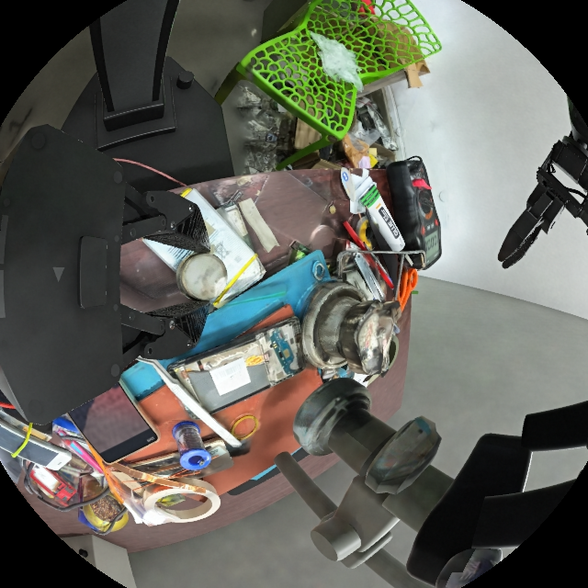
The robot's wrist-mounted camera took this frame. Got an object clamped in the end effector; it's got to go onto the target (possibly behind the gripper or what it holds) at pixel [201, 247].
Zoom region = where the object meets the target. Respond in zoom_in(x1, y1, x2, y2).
zoom_in(30, 150, 310, 430)
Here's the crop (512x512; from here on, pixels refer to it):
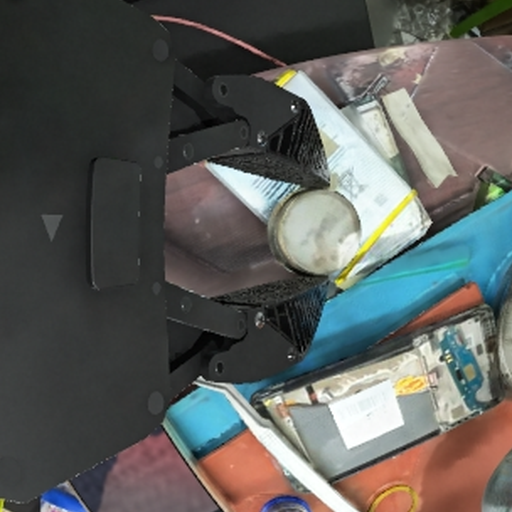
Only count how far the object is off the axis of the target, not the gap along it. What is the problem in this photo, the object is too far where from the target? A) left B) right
A
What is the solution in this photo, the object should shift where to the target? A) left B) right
B
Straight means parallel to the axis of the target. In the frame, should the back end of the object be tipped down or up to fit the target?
down
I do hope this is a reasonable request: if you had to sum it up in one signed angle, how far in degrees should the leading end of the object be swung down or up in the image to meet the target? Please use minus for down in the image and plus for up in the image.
+8.0°
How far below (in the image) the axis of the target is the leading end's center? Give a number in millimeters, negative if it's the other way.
24.9
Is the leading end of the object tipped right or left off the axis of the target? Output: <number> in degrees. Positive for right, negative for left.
-7.8
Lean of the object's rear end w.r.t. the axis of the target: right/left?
Right
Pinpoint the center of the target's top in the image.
(314, 178)
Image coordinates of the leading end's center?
(309, 232)
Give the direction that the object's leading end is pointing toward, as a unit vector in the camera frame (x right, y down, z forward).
[-0.64, -0.06, 0.77]
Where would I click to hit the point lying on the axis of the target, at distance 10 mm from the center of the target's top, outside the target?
(318, 179)
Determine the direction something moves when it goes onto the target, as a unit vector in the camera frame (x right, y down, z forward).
[-0.53, -0.22, 0.82]
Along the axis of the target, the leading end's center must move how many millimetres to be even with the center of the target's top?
Can't tell exactly from nearly end-on: roughly 6 to 29 mm. A look from the side would help.
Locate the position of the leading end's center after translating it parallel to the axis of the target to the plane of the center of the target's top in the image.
(305, 228)
